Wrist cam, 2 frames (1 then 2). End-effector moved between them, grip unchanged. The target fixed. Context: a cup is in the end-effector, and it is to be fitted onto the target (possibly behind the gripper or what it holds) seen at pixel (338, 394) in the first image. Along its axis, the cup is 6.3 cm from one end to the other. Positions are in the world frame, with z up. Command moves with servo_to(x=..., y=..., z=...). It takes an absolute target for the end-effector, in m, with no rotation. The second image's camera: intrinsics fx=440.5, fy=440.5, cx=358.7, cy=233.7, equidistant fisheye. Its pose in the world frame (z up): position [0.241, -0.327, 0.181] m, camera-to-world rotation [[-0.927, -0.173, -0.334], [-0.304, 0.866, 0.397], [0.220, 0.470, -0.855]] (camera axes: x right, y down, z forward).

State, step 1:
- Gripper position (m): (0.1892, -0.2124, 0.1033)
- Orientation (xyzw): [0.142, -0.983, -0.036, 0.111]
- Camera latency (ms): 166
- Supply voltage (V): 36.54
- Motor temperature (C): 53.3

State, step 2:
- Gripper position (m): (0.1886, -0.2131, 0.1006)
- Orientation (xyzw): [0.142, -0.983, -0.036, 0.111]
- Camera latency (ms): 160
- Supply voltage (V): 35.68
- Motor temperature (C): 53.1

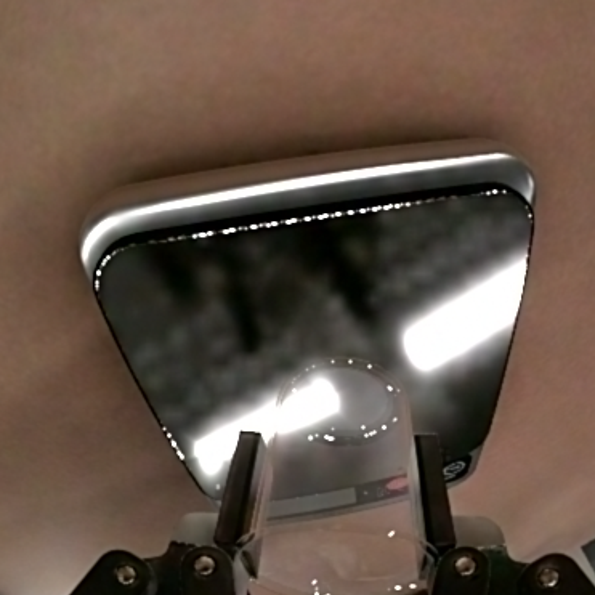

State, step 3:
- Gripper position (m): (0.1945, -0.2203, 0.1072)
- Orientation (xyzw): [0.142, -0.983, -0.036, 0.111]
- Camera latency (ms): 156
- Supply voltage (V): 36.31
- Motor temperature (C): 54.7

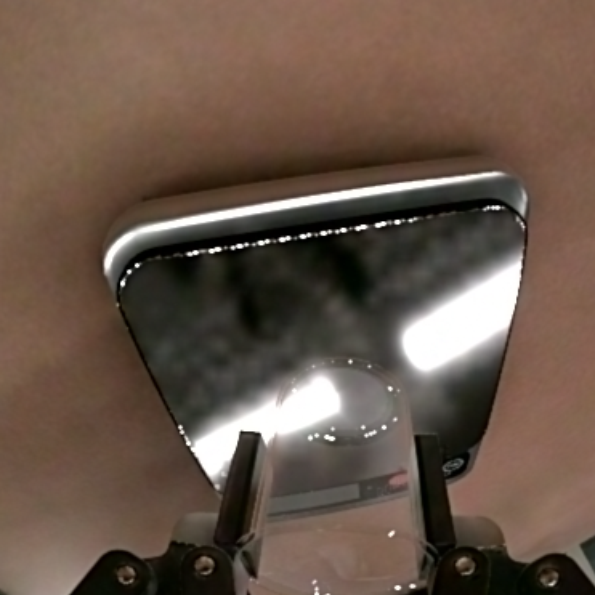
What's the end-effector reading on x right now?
0.1945
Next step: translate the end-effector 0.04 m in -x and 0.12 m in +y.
servo_to(x=0.1545, y=-0.1003, z=0.1072)
